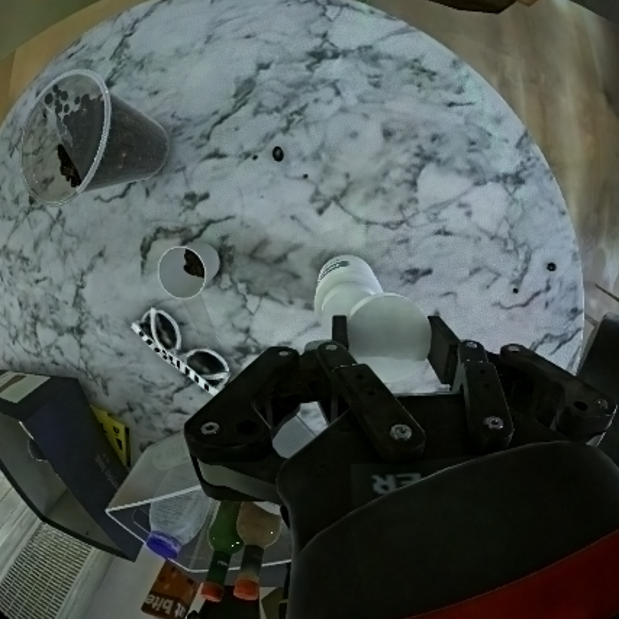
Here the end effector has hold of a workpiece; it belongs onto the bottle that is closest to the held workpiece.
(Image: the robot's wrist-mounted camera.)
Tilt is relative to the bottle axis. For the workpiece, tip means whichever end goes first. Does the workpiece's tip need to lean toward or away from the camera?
It needs to lean toward the camera.
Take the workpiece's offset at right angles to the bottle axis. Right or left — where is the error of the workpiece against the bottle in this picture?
Right
